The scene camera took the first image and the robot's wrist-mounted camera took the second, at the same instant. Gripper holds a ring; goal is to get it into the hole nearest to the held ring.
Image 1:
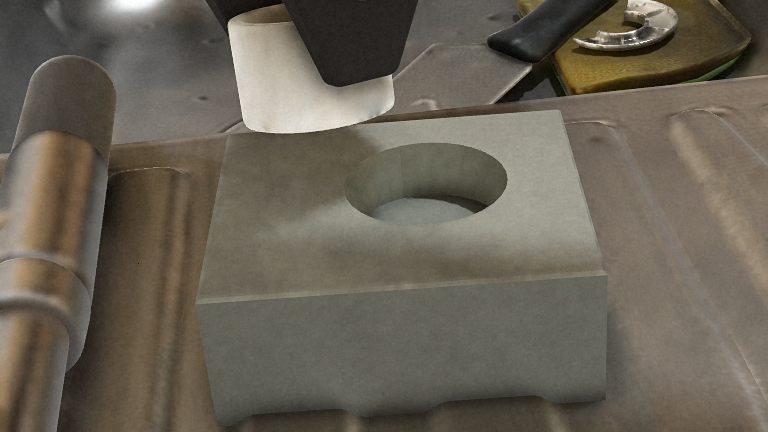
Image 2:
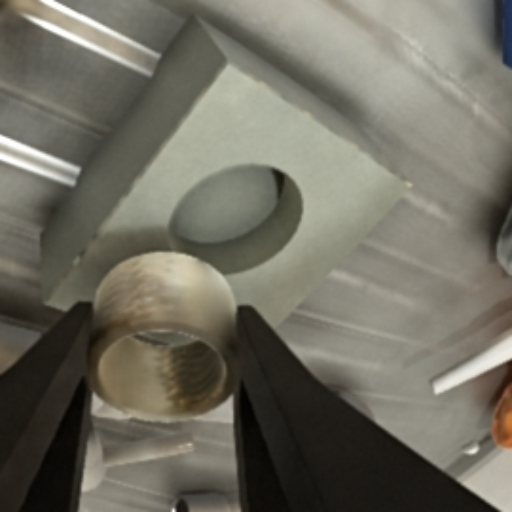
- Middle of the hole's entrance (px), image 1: (425, 181)
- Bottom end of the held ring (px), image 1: (319, 114)
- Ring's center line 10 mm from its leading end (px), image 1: (312, 63)
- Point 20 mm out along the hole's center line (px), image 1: (418, 87)
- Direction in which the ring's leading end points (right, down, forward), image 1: [0.13, 0.95, 0.30]
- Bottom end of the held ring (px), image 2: (165, 305)
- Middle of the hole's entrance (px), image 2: (237, 223)
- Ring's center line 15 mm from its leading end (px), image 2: (163, 356)
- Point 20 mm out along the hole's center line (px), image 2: (266, 286)
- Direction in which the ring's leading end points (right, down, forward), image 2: [0.01, -0.46, 0.89]
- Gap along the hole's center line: 0.011 m
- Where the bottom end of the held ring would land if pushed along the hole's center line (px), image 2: (155, 269)
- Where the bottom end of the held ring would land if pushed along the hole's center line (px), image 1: (325, 166)
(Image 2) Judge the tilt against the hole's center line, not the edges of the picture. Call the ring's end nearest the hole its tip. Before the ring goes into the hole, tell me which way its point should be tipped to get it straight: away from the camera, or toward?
Toward
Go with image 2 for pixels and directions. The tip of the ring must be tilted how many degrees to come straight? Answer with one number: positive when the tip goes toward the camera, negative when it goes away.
+9°
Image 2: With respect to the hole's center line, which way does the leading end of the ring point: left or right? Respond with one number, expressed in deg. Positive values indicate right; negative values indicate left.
11
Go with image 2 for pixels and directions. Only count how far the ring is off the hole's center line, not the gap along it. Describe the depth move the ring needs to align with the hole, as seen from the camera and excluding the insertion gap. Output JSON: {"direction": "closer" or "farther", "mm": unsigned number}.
{"direction": "closer", "mm": 5}
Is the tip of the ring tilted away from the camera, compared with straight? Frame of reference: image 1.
No
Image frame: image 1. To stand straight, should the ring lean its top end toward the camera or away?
toward
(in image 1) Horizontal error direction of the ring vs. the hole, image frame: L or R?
L
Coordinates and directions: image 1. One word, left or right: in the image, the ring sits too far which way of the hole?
left
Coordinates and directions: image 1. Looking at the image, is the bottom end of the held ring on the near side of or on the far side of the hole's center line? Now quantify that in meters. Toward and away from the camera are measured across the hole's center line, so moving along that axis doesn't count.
0.010 m to the far side
